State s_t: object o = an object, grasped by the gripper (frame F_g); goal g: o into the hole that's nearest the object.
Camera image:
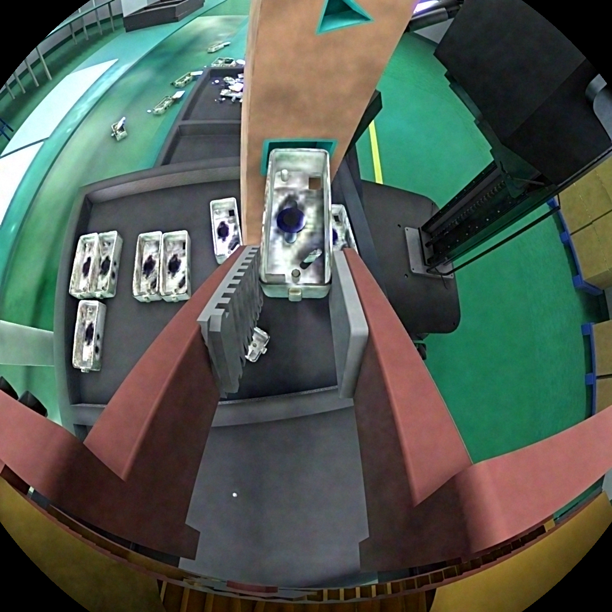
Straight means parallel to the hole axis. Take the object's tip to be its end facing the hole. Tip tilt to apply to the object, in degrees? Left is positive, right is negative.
+13.8°
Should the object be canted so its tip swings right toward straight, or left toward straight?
Left
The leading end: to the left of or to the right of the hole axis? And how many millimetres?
1 mm right
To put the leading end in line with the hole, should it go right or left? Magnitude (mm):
1 mm left
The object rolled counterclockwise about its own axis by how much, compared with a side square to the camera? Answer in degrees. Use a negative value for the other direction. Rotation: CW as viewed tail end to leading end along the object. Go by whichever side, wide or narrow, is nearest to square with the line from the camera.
1.0
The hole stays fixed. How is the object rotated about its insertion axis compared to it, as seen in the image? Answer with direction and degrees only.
counterclockwise 10.3 degrees
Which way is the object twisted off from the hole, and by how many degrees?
Counterclockwise, 10.3°
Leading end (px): (299, 158)
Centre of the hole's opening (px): (298, 157)
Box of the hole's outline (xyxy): [265, 142, 333, 173]
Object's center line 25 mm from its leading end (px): (297, 206)
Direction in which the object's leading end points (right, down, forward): [0.01, -0.98, 0.21]
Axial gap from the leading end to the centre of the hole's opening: 1 mm
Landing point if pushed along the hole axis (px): (299, 156)
